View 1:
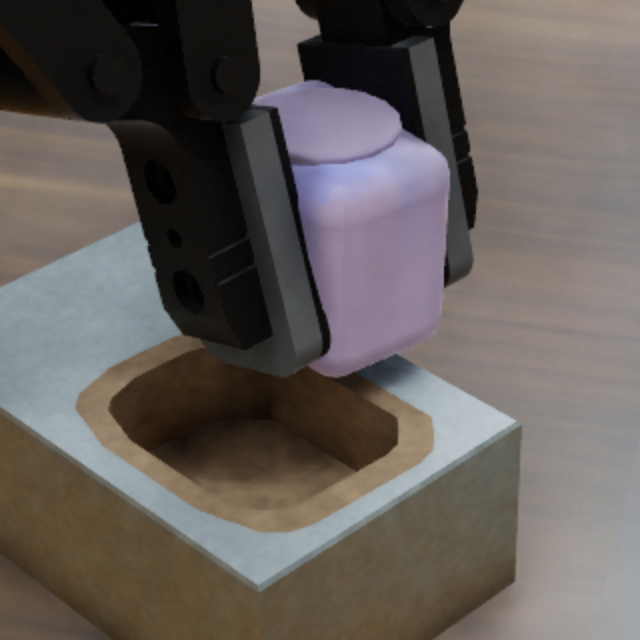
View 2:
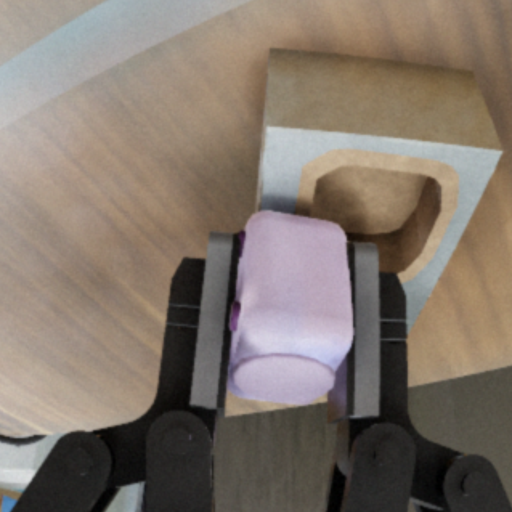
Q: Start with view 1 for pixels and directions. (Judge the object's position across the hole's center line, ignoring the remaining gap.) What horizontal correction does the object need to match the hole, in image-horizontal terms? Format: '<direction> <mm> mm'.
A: left 11.0 mm
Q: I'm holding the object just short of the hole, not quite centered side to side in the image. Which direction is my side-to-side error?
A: Rightward.
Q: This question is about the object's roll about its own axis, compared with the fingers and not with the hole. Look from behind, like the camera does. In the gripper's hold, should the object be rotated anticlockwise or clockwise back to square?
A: It should be rotated anticlockwise by 6 degrees.
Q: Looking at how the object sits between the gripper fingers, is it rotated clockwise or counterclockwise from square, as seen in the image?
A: Clockwise
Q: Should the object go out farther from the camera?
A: No
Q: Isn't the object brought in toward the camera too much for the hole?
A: No
